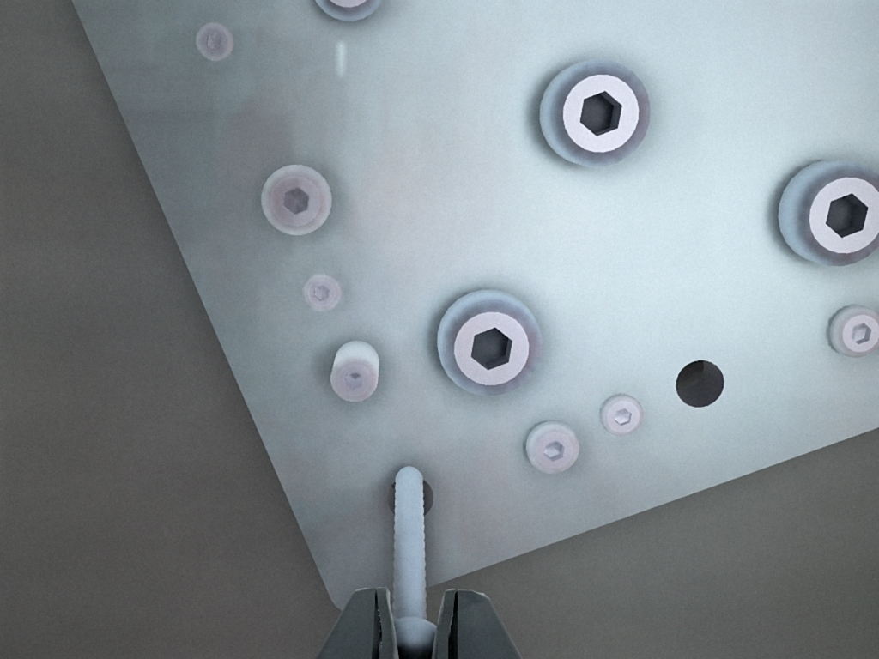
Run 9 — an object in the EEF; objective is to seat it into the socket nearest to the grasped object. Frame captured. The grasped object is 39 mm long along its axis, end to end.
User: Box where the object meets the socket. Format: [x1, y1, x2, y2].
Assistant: [220, 389, 490, 659]
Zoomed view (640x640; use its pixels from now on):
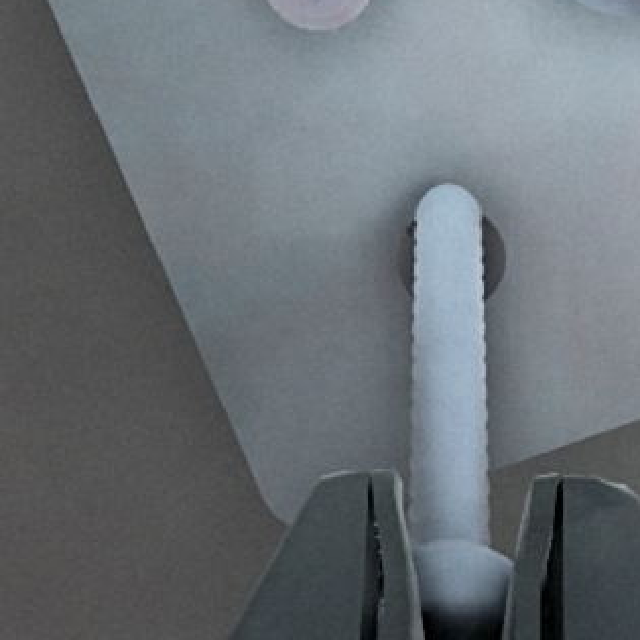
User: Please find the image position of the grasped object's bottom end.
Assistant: x=448, y=207
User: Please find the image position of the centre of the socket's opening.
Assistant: x=451, y=259
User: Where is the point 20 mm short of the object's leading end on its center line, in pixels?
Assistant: x=449, y=417
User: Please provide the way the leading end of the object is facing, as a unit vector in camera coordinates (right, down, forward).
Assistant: [-0.03, -0.35, 0.94]
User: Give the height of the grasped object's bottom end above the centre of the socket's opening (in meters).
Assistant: 0.002
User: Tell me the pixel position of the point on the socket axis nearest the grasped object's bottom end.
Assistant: x=451, y=269
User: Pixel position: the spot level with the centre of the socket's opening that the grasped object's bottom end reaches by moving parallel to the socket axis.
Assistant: x=447, y=198
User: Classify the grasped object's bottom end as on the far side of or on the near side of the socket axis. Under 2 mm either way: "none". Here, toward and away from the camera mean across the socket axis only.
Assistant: Near side
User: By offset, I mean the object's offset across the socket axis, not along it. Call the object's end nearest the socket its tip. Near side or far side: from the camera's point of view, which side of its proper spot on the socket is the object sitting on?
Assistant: Near side
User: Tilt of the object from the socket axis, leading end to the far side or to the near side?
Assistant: Near side
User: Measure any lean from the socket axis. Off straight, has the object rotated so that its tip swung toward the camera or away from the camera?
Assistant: Toward the camera
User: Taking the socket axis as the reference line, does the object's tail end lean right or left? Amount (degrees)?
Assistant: 0.9 degrees left
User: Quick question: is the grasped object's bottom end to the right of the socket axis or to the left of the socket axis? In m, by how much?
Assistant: 0.000 m
